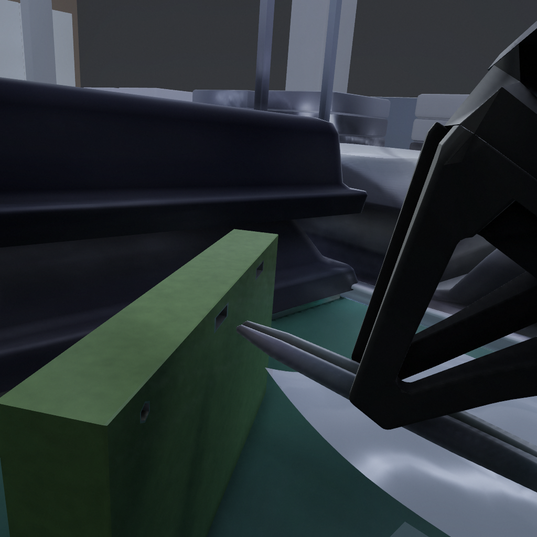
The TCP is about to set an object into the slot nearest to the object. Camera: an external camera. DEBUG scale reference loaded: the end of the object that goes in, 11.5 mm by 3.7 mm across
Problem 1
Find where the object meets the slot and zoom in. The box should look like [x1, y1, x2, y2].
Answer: [120, 220, 330, 430]
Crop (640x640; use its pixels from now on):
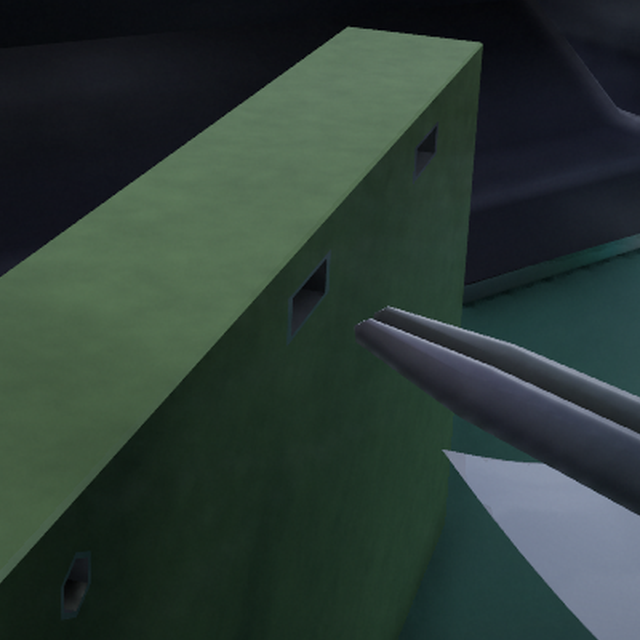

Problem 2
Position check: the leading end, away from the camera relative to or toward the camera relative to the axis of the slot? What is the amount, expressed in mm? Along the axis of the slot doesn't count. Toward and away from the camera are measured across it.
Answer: 3.5 mm toward

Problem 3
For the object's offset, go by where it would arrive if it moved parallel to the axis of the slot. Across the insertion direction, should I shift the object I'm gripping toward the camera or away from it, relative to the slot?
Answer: I should shift it away from the camera.

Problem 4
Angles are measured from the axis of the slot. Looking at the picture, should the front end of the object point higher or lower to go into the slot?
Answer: lower

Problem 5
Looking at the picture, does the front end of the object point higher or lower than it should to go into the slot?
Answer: higher

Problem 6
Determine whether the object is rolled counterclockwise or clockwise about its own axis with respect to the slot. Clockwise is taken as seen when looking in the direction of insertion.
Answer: Clockwise

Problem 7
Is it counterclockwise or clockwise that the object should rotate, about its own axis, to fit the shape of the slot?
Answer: Counterclockwise

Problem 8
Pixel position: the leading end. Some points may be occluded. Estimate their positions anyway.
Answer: (362, 319)

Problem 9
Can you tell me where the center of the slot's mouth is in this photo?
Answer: (309, 295)

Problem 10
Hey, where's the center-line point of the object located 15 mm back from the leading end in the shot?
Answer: (489, 380)

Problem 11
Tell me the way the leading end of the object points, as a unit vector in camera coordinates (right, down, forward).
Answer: [-0.90, -0.41, 0.15]

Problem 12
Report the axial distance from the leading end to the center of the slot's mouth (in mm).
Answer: 7.1

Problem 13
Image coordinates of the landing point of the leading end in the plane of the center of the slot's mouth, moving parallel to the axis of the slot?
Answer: (298, 309)

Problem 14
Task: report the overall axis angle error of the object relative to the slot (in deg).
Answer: 17
